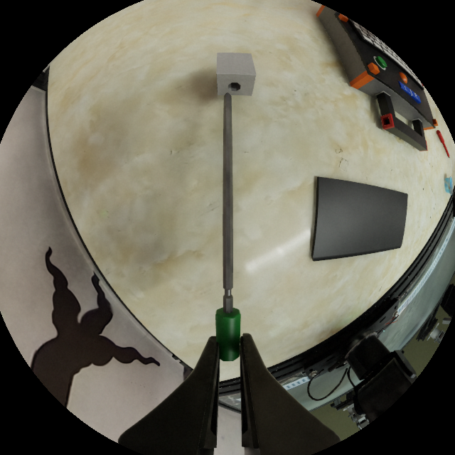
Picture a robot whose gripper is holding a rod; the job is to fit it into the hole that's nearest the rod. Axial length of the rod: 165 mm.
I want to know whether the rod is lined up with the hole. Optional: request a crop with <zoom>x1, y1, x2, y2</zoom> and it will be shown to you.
<zoom>170, 40, 270, 140</zoom>
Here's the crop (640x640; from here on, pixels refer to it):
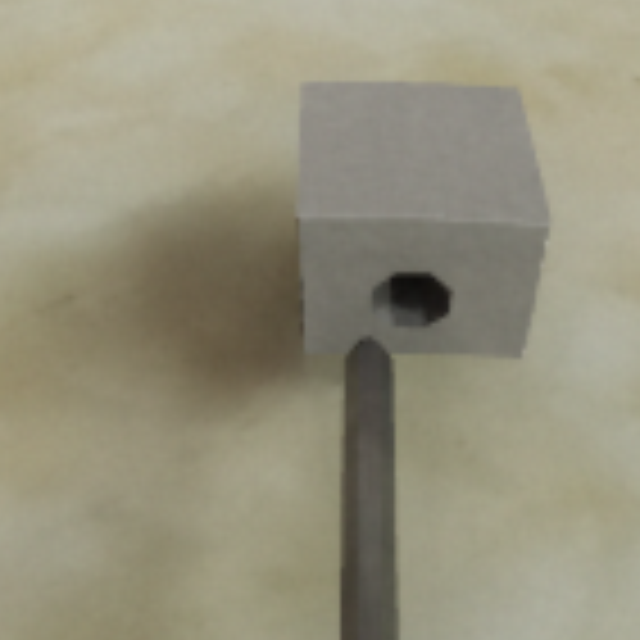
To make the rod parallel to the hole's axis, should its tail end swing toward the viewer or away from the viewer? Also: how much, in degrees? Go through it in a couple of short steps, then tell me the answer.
If it were straight, the rod would be seen about 42° from end-on
It's seen about 41° from end-on
Its tail end leans 42 - 41 = 1° toward the viewer, so its leading end points away from the viewer
Answer: Away, 1°
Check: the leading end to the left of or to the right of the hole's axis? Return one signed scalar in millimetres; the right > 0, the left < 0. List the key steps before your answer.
Leading end at (368,342), hole at (411,300)
Gap along the axis ≈ 5.7 mm
Pushed straight in, it lands at (366,310)
Its miss has a component of 44.9 px to the left
Scale that way ≈ 9.38 px/mm
Offset = 44.9 / 9.38 = 4.8 mm
Answer: -4.8
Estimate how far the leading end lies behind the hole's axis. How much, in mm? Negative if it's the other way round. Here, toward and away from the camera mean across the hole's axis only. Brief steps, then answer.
Leading end at (368,342), hole at (411,300)
Gap along the axis ≈ 5.7 mm
Pushed straight in, it lands at (366,310)
Its miss has a component of 8.1 px away from the viewer
Scale that way ≈ 6.37 px/mm
Offset = 8.1 / 6.37 = 1.3 mm
Answer: 1.3
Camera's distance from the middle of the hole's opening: 12.8 cm
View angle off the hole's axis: 40°
